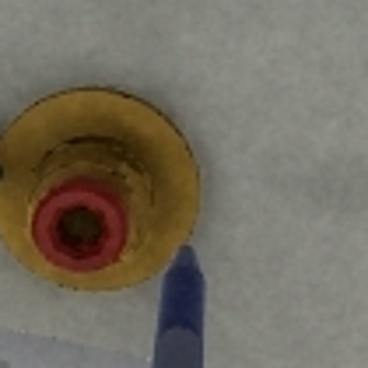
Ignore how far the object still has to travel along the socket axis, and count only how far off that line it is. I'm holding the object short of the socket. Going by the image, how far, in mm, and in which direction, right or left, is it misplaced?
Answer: 20.0 mm, right

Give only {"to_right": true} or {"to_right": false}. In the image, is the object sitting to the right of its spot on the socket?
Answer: {"to_right": true}

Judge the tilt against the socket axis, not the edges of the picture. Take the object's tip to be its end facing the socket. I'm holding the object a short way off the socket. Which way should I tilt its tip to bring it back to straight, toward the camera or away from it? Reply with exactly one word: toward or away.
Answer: away

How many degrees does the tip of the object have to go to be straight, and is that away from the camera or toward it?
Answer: 6°, away from the camera

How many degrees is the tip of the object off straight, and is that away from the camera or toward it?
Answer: 6°, toward the camera
